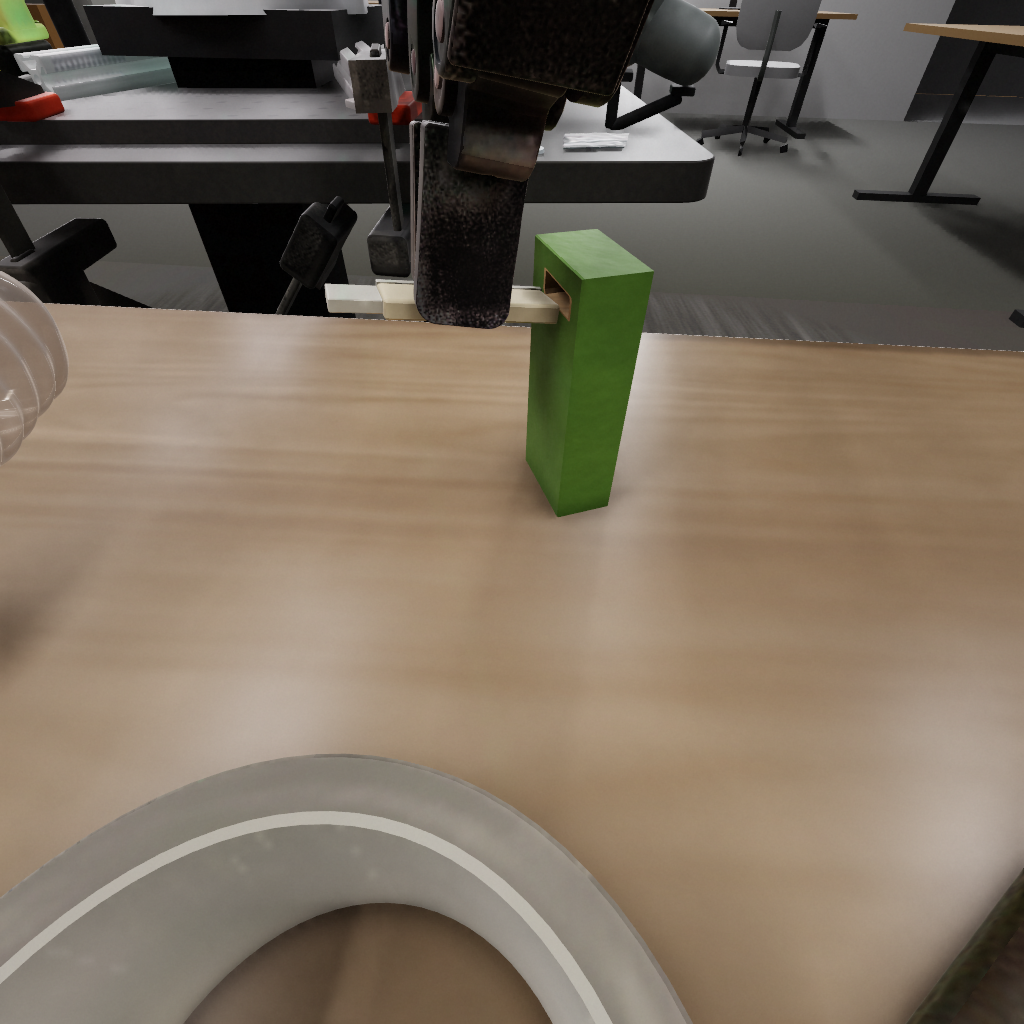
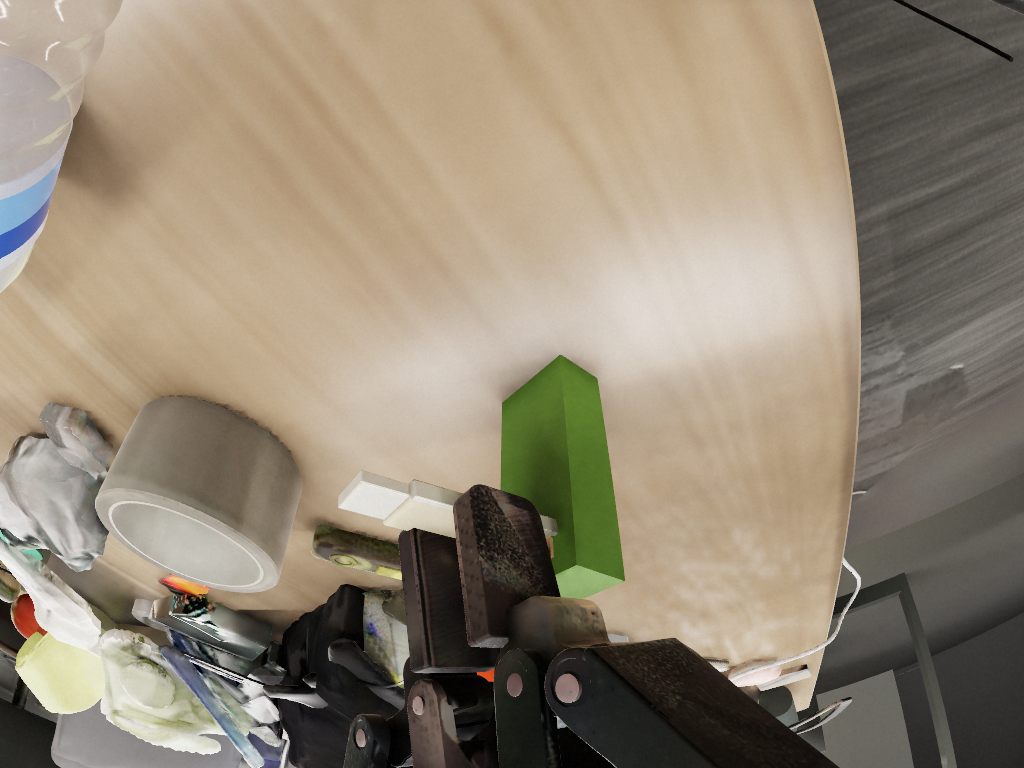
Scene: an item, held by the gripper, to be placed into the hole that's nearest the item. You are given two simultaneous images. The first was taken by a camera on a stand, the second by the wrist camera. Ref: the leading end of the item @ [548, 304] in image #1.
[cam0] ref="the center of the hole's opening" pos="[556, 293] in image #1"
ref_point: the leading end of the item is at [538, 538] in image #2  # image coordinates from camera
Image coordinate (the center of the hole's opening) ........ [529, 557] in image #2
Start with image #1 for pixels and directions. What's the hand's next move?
Swing the item's rear end 8° down in the image and 3° away from the camera, pivoting on its leading end. Turn it 6° clockwise, as seen from its rear end. Shift the item 0.24 cm up in the image and 0.55 cm toward the camera. Then slide it straight in.

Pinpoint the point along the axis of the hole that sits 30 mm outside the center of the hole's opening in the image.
[440, 308]

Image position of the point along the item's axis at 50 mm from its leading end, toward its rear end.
[351, 298]

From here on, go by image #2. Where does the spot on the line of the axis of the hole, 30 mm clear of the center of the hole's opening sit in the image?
[436, 523]

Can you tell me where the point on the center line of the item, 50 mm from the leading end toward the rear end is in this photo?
[371, 496]

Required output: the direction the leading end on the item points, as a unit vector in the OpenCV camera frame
[0.76, 0.34, 0.56]

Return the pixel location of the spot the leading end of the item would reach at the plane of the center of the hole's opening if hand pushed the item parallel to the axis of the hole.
[539, 538]

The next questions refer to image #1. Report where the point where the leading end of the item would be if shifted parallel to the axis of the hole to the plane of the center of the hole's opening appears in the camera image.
[549, 304]

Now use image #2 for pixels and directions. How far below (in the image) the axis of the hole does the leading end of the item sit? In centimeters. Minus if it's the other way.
-0.59

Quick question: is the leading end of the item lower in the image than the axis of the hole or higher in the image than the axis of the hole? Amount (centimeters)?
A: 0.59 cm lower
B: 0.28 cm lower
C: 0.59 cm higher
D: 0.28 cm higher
C
